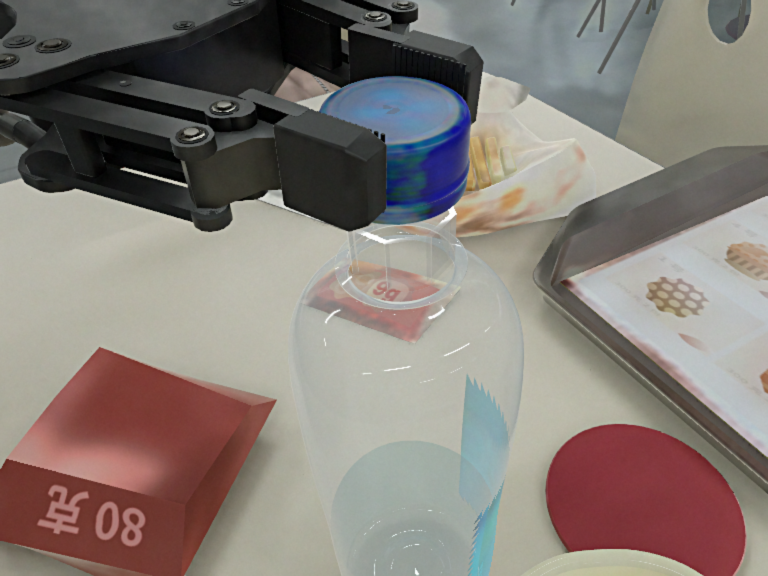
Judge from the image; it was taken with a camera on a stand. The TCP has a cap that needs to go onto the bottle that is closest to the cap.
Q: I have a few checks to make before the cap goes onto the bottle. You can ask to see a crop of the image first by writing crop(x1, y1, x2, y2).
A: crop(280, 80, 500, 300)
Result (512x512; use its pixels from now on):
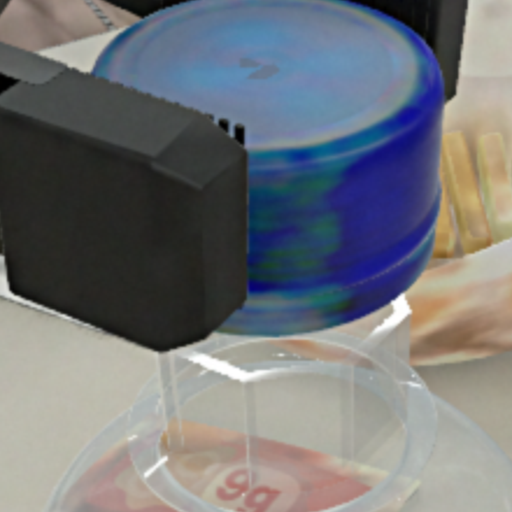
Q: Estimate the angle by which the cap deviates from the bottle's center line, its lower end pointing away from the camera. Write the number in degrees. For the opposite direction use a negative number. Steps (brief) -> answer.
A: Lower end at (266, 233)
10 mm back along its center line: (265, 139)
If it were straight, that would be at (261, 137)
The difference has a component of 2.5 px toward the camera
At about 5.56 px/mm, that's 2.5 / 5.56 = 0.4 mm
Its rear end leans asin(0.4 / 10) = 2° that way, so its lower end points away from the camera
Answer: 2
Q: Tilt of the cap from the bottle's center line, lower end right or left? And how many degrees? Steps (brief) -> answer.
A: Lower end at (266, 233)
10 mm back along its center line: (265, 139)
If it were straight, that would be at (261, 137)
The difference has a component of 3.9 px right
At about 11.28 px/mm, that's 3.9 / 11.28 = 0.3 mm
Its rear end leans asin(0.3 / 10) = 2° that way, so its lower end points left
Answer: 2° left
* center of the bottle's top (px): (275, 299)
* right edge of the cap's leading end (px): (433, 229)
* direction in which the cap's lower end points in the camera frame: [0.02, 0.70, 0.71]
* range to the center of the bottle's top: 13.6 cm
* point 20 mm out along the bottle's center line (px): (266, 111)
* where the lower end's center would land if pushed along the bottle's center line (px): (269, 300)
